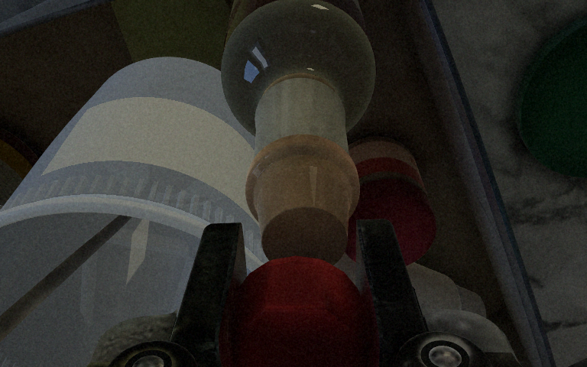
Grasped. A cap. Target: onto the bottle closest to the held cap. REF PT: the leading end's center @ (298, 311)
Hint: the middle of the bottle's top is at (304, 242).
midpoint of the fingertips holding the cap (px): (297, 262)
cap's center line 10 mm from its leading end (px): (298, 347)
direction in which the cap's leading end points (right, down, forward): [0.00, -0.41, 0.91]
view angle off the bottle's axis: 38°
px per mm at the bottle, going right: 4.9
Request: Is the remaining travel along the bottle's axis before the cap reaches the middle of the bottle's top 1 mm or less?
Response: no
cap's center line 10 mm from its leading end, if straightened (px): (299, 353)
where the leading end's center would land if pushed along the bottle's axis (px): (296, 252)
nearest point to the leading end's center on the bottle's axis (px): (306, 301)
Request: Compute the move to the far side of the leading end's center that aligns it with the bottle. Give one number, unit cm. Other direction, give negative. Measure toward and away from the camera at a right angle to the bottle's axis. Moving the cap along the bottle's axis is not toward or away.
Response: -0.26
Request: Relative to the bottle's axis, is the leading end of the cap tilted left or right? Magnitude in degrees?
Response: 1° right
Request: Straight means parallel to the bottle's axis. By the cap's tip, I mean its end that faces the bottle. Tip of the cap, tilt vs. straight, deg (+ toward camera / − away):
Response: -8°
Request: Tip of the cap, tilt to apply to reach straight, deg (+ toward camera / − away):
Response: 8°
